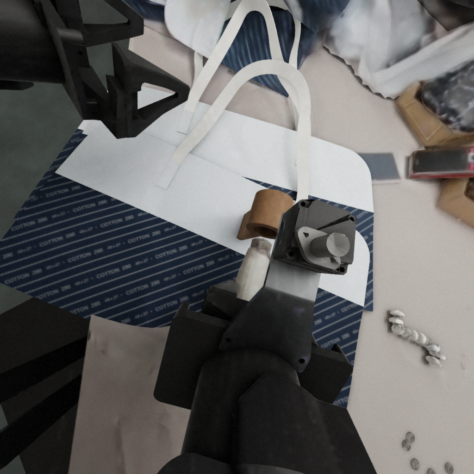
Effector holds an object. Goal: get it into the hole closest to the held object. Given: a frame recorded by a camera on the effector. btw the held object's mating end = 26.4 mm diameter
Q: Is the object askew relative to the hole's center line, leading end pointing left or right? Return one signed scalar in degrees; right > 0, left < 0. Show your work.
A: Leading end at [262, 240]
50 mm back along its center line: [249, 286]
If it were straight, that would be at [249, 286]
The difference has a component of 0.6 px right
At about 0.99 px/mm, that's 0.6 / 0.99 = 0.6 mm
Its rear end leans asin(0.6 / 50) = 1° that way, so its leading end points left
Final answer: -1

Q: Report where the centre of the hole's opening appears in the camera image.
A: [264, 231]

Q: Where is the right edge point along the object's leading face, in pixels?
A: [272, 243]

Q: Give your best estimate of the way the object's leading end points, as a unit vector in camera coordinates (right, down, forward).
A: [0.29, -0.92, 0.27]

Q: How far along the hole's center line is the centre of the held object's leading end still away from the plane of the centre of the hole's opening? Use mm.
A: 10.2 mm

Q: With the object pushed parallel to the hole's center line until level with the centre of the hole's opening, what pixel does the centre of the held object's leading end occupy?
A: [264, 232]

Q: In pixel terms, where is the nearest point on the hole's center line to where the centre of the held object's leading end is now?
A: [262, 240]
